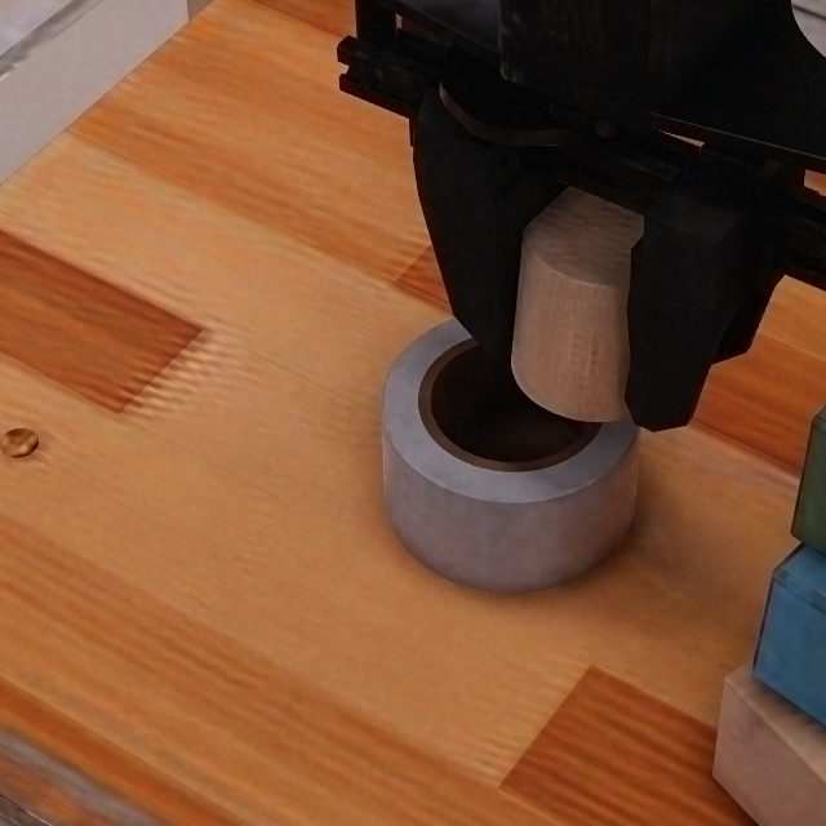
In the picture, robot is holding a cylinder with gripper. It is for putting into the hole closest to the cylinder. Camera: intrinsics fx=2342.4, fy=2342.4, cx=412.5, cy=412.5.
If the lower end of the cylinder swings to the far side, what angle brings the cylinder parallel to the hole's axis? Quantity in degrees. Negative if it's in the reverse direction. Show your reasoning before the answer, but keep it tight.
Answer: If it were straight, the cylinder would be seen about 43° from end-on
It's seen about 48° from end-on
Its rear end leans 48 - 43 = 5° to the far side, so its lower end points to the near side
=> +5
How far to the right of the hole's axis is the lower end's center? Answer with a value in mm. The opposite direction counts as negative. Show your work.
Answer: Lower end at (591, 369), hole at (512, 399)
Gap along the axis ≈ 17.2 mm
Pushed straight in, it lands at (587, 434)
Its miss has a component of 76.5 px right
Scale that way ≈ 5.51 px/mm
Offset = 76.5 / 5.51 = 13.9 mm
=> +13.9
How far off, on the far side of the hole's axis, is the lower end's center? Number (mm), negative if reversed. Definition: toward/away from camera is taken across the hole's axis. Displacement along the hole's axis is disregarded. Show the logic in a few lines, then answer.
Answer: Lower end at (591, 369), hole at (512, 399)
Gap along the axis ≈ 17.2 mm
Pushed straight in, it lands at (587, 434)
Its miss has a component of 31.2 px to the near side
Scale that way ≈ 4.1 px/mm
Offset = 31.2 / 4.1 = 7.6 mm
=> -7.6
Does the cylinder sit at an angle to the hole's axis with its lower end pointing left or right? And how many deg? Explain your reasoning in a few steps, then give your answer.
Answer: Lower end at (591, 369)
30 mm back along its center line: (607, 236)
If it were straight, that would be at (599, 246)
The difference has a component of 7.9 px right
At about 6.05 px/mm, that's 7.9 / 6.05 = 1.3 mm
Its rear end leans asin(1.3 / 30) = 2° that way, so its lower end points left
=> left, 2°
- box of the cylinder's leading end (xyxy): [511, 316, 671, 425]
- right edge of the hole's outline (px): (594, 403)
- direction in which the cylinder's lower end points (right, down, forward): [-0.04, 0.73, 0.69]
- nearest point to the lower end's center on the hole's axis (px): (514, 334)
